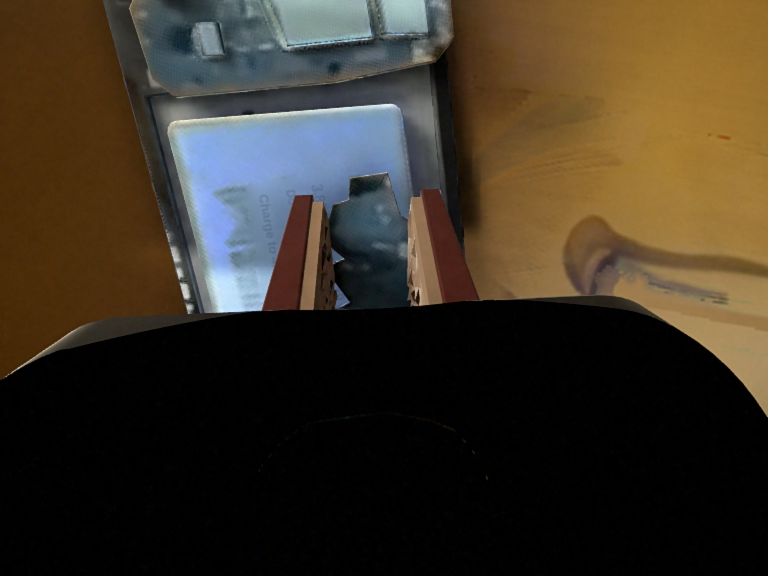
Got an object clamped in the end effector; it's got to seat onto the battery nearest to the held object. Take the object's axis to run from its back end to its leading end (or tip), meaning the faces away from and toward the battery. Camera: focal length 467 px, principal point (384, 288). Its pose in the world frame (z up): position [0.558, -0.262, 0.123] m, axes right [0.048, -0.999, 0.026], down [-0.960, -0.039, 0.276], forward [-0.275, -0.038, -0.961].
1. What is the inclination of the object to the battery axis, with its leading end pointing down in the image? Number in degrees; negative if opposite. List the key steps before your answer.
Leading end at (376, 286)
10 mm back along its center line: (376, 294)
If it were straight, that would be at (376, 300)
The difference has a component of 6.3 px up in the image
At about 4.75 px/mm, that's 6.3 / 4.75 = 1.3 mm
Its back end leans asin(1.3 / 10) = 7° that way, so its leading end points down in the image
Answer: 7
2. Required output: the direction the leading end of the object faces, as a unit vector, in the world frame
[-0.13, 0.00, -0.99]
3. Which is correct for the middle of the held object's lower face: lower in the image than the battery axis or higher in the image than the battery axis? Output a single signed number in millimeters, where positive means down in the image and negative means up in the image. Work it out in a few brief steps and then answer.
Leading end at (376, 286), battery at (311, 267)
Gap along the axis ≈ 13.2 mm
Pushed straight on, it lands at (375, 272)
Its miss has a component of 5.2 px down in the image
Scale that way ≈ 3.91 px/mm
Offset = 5.2 / 3.91 = 1.3 mm
Answer: 1.3
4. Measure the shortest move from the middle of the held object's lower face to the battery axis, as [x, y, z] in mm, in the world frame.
[0.6, 15.8, 0.0]
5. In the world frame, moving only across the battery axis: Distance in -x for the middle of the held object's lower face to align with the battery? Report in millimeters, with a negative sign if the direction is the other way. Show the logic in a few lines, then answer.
Move right ≈ -15.7 mm, along [0.05, -1.00, 0.00]
Move down in the image ≈ -1.3 mm, along [-1.00, -0.05, 0.00]
x: -15.7 × 0.05 + -1.3 × -1.0 = 0.5 mm
Answer: -0.5
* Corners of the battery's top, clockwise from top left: (161, 122), (400, 86), (437, 389), (238, 417)
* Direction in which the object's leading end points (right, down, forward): [-0.03, -0.15, 0.99]
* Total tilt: 8°
